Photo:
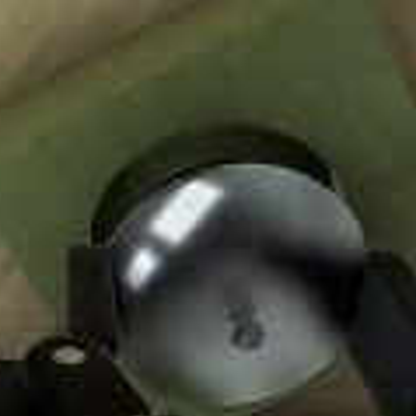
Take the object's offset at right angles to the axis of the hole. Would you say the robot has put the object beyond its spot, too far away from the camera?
No
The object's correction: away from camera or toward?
Away from the camera.
